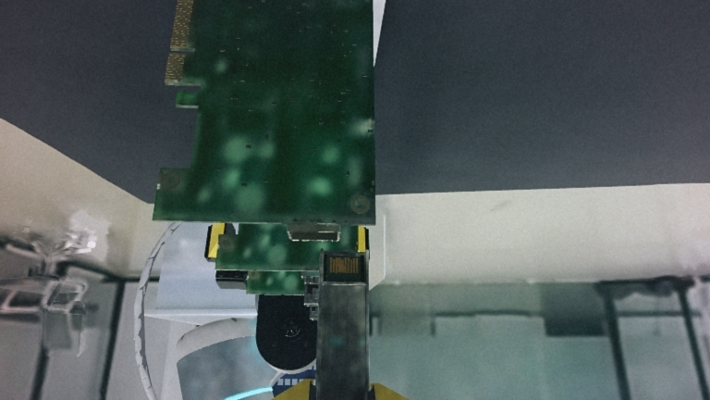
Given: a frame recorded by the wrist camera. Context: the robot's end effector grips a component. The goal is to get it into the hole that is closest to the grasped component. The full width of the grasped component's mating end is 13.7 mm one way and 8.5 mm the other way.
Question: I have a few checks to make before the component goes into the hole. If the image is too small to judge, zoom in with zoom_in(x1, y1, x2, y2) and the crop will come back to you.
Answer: zoom_in(210, 150, 460, 400)
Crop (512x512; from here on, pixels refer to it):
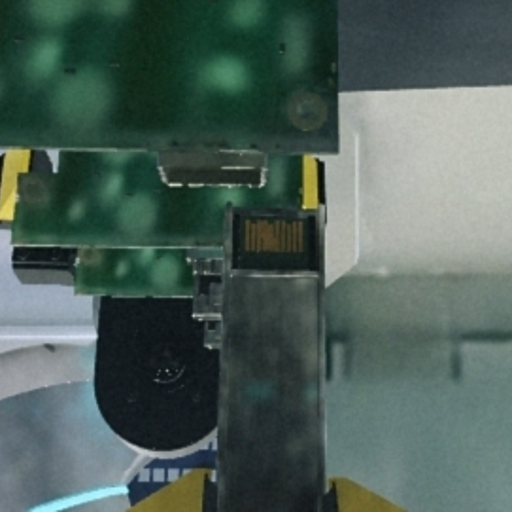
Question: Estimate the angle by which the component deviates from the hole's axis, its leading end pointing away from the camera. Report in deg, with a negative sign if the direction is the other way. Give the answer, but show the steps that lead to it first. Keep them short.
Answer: If it were straight, the component would be seen about 77° from end-on
It's seen about 77° from end-on
Its rear end leans 77 - 77 = 0°
Final answer: 0
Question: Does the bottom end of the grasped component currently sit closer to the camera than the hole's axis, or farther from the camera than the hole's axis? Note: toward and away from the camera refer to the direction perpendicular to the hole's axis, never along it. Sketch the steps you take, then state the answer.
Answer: Leading end at (273, 205), hole at (213, 176)
Gap along the axis ≈ 5.1 mm
Pushed straight in, it lands at (274, 169)
Its miss has a component of 7.9 px closer to the camera
Scale that way ≈ 1.8 px/mm
Offset = 7.9 / 1.8 = 4.4 mm
Final answer: Closer
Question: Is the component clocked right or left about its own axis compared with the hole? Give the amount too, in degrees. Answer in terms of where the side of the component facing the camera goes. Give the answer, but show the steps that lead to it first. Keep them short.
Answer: Across its leading end, its midline runs from (224, 203) to (322, 206)
Matched to the hole, that would run from (224, 204) to (322, 205)
So it's rolled about 2° right
Final answer: Right, 2°
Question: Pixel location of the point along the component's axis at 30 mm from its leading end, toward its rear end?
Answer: (270, 434)
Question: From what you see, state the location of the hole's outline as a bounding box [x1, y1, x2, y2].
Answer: [162, 166, 262, 185]
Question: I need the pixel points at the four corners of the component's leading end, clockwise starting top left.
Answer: (225, 196), (326, 199), (319, 213), (224, 210)
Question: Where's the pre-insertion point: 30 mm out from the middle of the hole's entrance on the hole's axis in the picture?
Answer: (206, 392)
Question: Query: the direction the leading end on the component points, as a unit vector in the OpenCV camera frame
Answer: [0.00, -0.94, 0.34]
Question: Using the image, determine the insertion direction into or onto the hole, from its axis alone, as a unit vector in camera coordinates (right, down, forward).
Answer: [0.00, -0.94, 0.33]
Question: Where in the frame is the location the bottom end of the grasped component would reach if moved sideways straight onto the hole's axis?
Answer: (212, 210)
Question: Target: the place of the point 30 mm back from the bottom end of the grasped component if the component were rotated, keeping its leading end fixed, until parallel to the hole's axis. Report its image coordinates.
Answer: (271, 433)
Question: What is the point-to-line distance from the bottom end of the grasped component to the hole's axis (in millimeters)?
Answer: 9.7 mm
